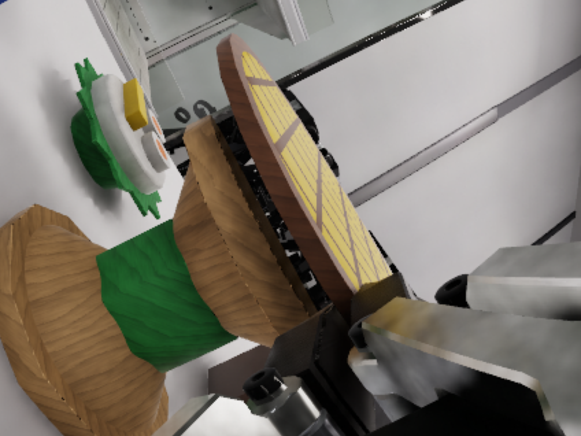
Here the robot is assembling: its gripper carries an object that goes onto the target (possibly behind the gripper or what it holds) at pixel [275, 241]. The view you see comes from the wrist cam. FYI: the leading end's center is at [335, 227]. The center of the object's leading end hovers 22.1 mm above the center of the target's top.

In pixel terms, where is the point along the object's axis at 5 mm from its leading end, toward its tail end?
[346, 220]

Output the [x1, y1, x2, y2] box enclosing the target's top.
[210, 114, 344, 364]

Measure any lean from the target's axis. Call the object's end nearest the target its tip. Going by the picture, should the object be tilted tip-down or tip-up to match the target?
tip-up

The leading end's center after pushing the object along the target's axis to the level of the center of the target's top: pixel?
[283, 254]

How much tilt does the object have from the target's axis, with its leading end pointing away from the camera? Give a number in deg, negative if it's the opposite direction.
11
